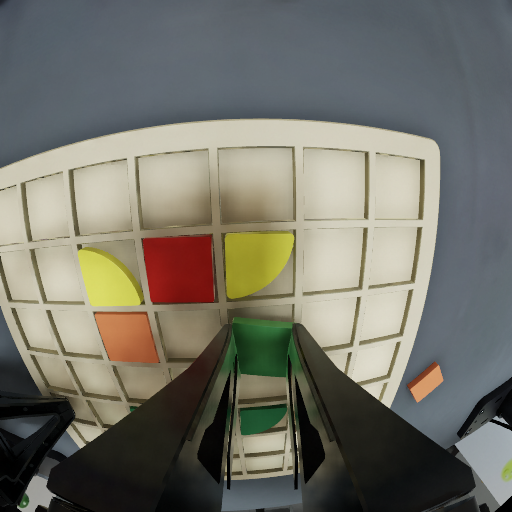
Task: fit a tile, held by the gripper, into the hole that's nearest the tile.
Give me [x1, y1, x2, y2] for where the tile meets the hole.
[170, 260, 310, 400]
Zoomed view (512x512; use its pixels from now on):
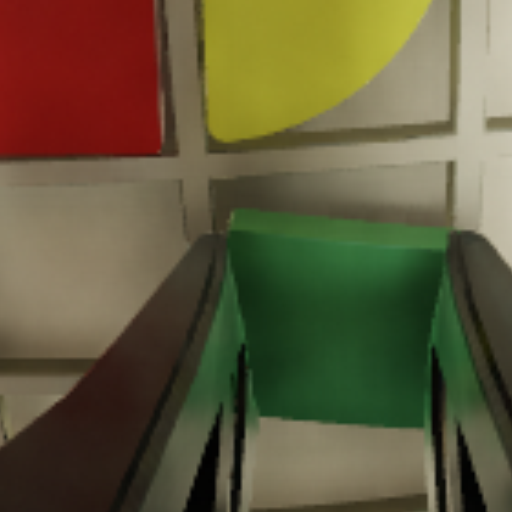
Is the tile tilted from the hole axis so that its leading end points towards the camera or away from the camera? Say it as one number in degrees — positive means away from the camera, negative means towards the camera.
2
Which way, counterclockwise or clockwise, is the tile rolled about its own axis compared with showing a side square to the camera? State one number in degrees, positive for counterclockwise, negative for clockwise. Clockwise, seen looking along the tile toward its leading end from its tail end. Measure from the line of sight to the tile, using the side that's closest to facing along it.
-7
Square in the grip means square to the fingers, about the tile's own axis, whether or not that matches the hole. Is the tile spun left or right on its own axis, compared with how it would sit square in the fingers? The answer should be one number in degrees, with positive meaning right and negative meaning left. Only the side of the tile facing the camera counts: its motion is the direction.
7
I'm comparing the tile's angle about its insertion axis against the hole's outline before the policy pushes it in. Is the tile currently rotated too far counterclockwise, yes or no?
No.
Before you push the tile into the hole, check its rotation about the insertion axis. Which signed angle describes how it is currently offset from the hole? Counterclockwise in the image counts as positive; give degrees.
-8°
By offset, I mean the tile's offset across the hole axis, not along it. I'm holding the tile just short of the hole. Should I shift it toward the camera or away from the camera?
I should shift it toward the camera.
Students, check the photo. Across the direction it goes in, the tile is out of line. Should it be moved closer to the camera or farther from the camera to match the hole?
Closer
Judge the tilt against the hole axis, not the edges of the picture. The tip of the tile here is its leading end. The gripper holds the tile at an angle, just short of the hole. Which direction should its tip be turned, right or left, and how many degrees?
Left, 6 degrees
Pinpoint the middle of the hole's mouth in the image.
(336, 273)
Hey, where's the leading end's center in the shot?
(337, 313)
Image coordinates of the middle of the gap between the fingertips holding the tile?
(333, 282)
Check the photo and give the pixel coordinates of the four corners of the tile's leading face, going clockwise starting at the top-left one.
(232, 205), (468, 227), (429, 404), (218, 386)
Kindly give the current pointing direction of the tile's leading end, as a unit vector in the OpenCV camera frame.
[0.02, -0.26, 0.96]
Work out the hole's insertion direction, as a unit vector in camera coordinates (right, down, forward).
[-0.09, -0.28, 0.96]
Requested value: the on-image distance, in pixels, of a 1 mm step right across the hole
8.9
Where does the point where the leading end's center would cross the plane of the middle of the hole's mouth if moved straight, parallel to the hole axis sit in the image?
(334, 296)
